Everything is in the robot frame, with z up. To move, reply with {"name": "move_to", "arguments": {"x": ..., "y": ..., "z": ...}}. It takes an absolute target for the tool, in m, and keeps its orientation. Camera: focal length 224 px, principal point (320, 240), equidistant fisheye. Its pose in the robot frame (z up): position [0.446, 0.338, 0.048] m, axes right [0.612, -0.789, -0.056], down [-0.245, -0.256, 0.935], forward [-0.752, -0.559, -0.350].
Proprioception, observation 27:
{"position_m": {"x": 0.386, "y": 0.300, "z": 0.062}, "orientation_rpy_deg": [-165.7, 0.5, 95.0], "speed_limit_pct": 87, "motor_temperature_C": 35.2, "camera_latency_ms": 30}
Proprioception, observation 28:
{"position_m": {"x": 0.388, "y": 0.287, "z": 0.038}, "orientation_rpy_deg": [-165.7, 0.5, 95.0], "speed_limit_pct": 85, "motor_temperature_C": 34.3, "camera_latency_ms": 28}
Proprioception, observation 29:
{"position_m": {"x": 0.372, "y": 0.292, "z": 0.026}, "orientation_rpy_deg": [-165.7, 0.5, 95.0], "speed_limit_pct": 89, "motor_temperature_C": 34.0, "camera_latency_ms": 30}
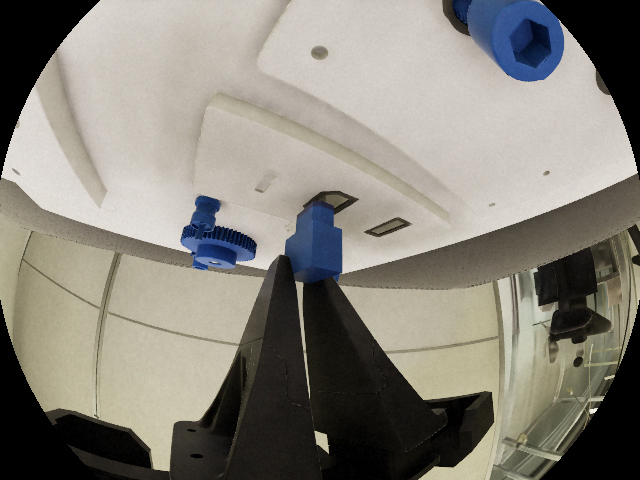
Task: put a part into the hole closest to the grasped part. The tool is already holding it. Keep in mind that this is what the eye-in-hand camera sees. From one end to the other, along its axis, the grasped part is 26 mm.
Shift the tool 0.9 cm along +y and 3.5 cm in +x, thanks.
{"name": "move_to", "arguments": {"x": 0.407, "y": 0.301, "z": 0.026}}

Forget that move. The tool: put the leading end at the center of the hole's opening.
{"name": "move_to", "arguments": {"x": 0.373, "y": 0.286, "z": 0.021}}

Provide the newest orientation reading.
[-165.7, 0.5, 95.0]

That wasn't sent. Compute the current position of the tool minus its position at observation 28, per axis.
{"x": -0.016, "y": 0.005, "z": -0.012}
